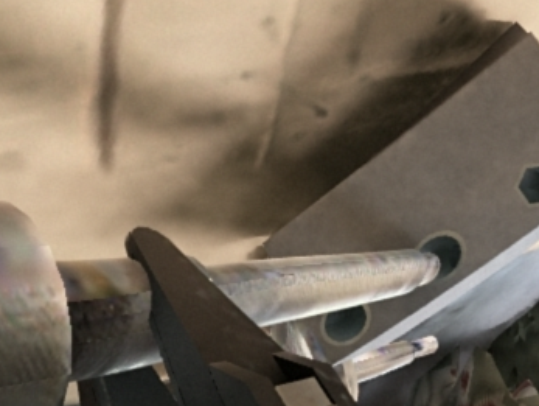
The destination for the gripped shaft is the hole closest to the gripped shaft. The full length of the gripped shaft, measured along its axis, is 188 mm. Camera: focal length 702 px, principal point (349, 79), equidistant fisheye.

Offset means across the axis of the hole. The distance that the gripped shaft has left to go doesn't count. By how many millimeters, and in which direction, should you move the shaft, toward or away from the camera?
4 mm toward the camera
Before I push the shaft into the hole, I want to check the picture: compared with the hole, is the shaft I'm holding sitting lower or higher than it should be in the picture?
lower
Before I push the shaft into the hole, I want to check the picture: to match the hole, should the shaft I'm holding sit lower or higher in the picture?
higher
